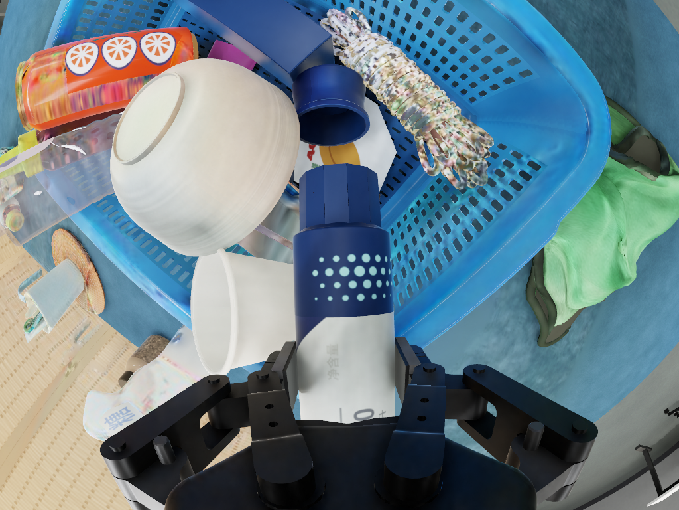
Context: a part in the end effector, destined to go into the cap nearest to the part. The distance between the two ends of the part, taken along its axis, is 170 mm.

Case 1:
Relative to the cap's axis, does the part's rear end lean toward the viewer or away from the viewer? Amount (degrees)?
1° away
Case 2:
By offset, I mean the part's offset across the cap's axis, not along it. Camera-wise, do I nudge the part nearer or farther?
farther
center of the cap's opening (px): (330, 127)
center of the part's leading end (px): (338, 179)
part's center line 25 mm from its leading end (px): (340, 225)
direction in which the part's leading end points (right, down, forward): [-0.04, -0.99, 0.12]
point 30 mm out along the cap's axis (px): (331, 172)
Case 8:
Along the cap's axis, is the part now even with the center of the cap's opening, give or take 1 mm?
no
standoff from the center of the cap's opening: 37.5 mm
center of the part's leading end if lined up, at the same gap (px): (332, 184)
